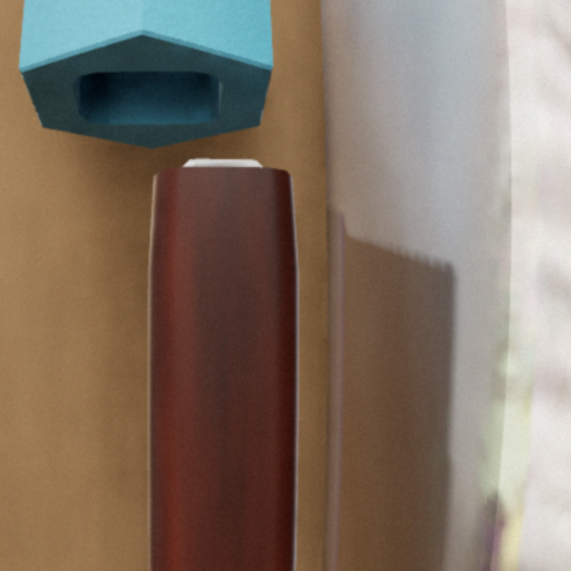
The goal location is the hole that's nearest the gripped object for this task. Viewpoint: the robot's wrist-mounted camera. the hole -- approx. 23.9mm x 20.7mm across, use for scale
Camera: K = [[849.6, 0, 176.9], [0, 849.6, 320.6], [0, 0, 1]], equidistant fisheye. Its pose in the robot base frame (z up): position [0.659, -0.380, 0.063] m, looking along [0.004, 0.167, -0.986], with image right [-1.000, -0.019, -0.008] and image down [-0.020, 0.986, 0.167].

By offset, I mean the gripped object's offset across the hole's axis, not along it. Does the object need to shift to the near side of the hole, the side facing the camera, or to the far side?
far
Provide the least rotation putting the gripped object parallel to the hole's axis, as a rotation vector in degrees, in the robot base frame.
[0, 0, 1]
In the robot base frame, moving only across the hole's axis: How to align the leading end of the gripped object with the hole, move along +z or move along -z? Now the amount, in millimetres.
-z, 7 mm
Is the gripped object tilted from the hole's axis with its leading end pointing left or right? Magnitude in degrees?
right, 1°
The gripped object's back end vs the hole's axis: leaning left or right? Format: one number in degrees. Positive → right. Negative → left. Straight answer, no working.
-1
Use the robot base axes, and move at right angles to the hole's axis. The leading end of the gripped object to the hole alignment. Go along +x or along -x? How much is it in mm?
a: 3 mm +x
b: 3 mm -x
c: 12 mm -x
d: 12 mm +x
d
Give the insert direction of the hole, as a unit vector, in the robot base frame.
[0.02, -0.94, -0.34]
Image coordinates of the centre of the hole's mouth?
(147, 99)
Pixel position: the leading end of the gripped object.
(222, 168)
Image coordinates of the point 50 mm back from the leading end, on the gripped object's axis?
(221, 508)
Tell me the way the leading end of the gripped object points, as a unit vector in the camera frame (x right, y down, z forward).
[0.01, -0.98, 0.18]
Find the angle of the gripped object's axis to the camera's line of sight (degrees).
69°
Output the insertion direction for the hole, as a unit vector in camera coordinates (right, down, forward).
[0.00, -0.98, 0.17]
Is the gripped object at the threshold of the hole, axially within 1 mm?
no
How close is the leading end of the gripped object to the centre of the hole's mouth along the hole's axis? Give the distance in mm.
15 mm
